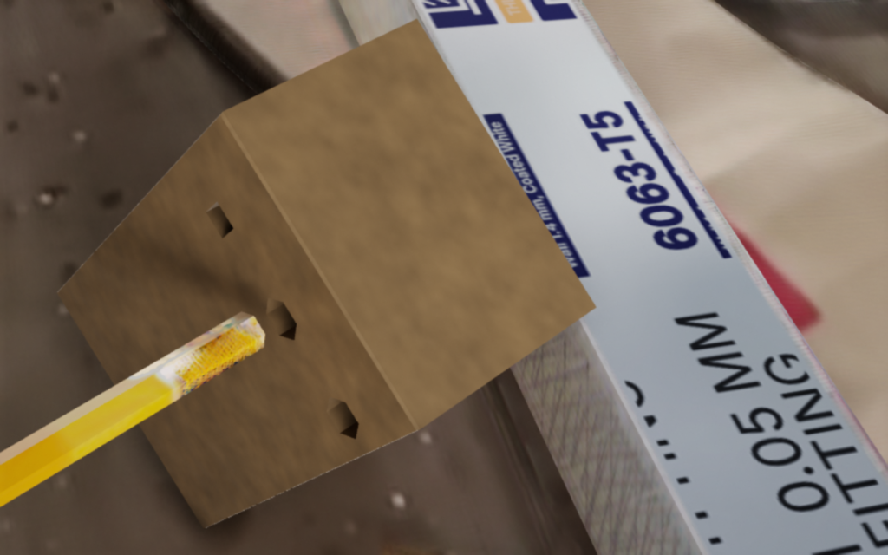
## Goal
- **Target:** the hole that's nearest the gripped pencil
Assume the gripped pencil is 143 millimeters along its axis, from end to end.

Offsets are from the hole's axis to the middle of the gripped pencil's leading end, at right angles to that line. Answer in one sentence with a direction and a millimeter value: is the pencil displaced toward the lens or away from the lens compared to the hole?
It is displaced 4.2 mm toward the lens.

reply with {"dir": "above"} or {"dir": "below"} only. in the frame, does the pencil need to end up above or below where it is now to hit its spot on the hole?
{"dir": "below"}
